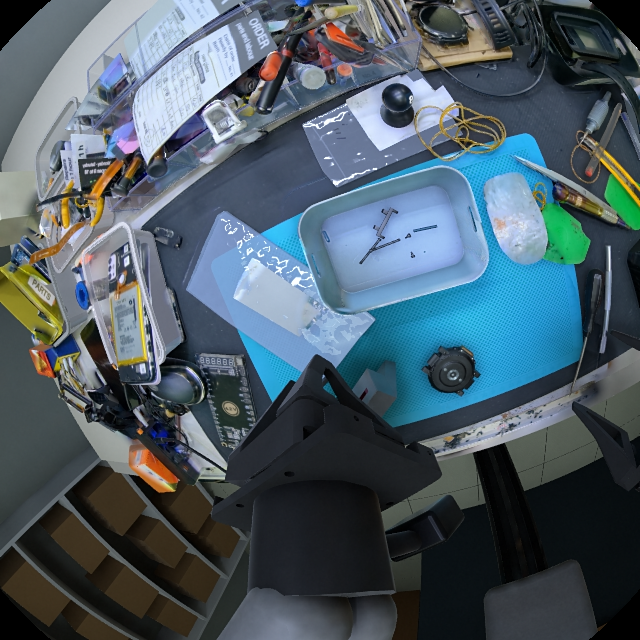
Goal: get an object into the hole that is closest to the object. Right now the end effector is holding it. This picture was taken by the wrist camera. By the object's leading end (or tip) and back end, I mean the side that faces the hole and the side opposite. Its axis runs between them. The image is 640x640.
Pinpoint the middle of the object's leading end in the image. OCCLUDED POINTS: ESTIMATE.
(328, 389)

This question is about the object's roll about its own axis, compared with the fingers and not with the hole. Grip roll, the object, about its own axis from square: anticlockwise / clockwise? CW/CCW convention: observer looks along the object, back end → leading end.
anticlockwise

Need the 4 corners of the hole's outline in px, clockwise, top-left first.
(364, 390), (366, 394), (347, 418), (346, 415)

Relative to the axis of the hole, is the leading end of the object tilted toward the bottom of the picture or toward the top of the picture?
down

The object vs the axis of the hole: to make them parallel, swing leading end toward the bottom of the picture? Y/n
no

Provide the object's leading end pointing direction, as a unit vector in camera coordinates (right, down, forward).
[0.79, 0.57, 0.20]

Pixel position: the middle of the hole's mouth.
(356, 404)

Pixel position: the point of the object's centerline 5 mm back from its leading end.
(323, 385)

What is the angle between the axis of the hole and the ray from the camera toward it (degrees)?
62 deg

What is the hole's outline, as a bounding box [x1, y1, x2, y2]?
[346, 390, 366, 418]

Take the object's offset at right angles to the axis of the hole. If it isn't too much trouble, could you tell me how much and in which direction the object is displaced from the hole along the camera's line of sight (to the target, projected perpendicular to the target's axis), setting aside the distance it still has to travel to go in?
16 mm toward the camera

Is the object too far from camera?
No

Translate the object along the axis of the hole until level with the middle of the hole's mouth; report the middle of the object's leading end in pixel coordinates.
(367, 403)

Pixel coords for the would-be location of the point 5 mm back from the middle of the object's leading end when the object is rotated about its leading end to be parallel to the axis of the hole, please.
(322, 386)
